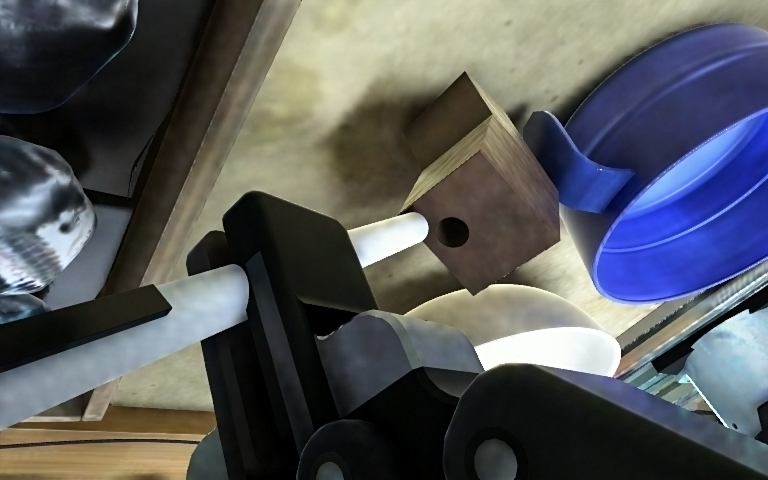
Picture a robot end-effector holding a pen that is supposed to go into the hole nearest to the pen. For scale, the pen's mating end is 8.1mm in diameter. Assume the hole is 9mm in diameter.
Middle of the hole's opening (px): (452, 232)
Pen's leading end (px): (415, 227)
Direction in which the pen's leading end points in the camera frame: [0.38, -0.14, 0.91]
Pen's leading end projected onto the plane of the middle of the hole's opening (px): (418, 221)
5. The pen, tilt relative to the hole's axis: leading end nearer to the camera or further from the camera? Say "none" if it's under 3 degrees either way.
Further
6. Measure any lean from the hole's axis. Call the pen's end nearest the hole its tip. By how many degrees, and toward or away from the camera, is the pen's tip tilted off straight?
14 degrees, away from the camera.
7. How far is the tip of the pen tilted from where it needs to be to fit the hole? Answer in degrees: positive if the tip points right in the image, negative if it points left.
+13°
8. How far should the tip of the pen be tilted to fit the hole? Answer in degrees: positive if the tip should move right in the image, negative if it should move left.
-13°
